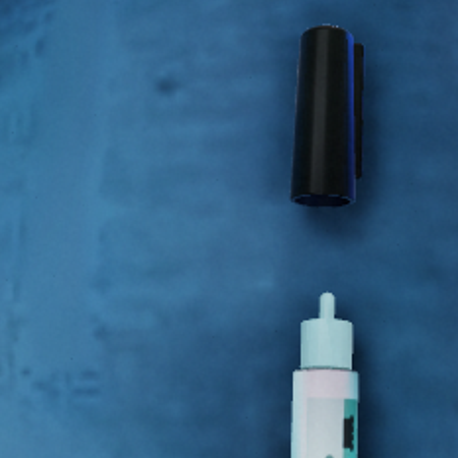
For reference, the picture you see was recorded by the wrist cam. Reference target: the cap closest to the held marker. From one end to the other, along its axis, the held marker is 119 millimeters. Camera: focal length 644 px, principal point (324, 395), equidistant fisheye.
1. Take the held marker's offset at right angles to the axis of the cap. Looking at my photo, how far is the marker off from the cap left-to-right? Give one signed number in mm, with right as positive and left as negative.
+1.7 mm
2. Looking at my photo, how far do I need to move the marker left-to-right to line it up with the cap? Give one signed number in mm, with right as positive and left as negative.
-1.7 mm
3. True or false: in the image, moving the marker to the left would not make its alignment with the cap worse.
True
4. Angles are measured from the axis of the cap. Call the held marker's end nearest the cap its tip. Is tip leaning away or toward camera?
away
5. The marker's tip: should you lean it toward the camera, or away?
toward
